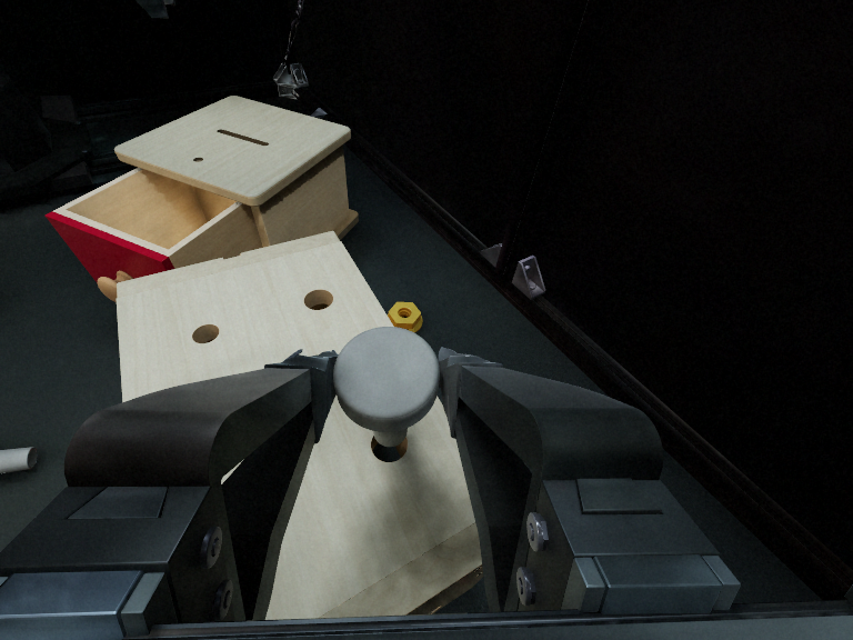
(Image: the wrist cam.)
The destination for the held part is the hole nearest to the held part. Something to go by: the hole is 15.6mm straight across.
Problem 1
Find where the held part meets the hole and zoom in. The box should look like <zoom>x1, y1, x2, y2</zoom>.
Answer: <zoom>290, 310, 450, 470</zoom>
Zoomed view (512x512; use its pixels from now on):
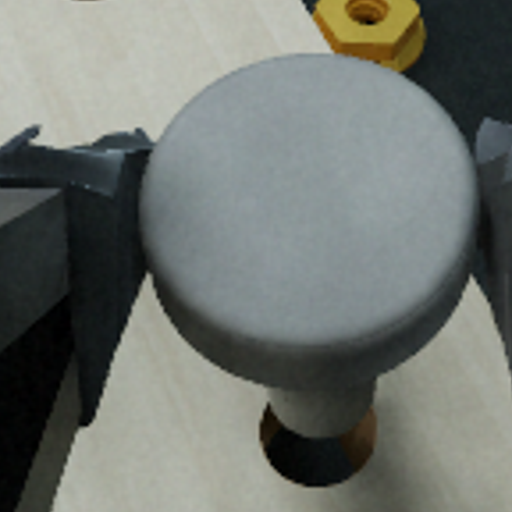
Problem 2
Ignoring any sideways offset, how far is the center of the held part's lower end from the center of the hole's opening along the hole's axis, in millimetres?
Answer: 4 mm
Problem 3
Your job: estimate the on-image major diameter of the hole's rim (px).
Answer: 117 px
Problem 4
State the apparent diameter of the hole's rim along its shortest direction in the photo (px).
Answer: 111 px
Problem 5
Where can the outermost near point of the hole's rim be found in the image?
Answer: (317, 487)
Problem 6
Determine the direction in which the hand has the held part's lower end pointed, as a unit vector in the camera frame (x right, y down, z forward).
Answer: [-0.05, 0.58, 0.81]
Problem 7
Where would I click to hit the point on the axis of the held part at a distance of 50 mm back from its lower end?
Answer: (312, 210)
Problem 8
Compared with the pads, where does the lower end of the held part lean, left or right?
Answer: right
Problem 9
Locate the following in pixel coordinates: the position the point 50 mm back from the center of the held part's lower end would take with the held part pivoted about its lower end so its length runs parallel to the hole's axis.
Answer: (325, 171)
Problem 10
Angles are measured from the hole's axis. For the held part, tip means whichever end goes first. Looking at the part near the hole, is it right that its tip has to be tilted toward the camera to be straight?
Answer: Yes
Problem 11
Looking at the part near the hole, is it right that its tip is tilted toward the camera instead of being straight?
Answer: No
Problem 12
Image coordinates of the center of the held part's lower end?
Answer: (321, 385)
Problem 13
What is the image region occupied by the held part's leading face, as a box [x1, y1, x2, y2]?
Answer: [267, 334, 375, 439]
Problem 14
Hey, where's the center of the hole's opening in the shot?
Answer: (318, 429)
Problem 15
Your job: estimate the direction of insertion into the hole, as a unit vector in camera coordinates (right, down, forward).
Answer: [-0.08, 0.66, 0.75]
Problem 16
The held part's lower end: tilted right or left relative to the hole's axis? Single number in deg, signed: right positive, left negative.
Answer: 1
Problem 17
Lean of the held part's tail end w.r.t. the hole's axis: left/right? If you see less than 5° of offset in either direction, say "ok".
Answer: ok
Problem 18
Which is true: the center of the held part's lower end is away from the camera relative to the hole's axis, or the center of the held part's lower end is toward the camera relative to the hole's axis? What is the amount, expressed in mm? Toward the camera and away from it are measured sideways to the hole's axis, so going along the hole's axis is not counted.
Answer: away, 4 mm
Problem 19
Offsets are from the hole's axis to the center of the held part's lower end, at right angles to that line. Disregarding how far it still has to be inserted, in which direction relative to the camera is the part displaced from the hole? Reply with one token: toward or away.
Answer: away
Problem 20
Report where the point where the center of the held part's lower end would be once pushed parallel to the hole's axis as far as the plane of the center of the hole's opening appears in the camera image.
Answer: (321, 399)
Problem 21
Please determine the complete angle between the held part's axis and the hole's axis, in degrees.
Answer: 6°
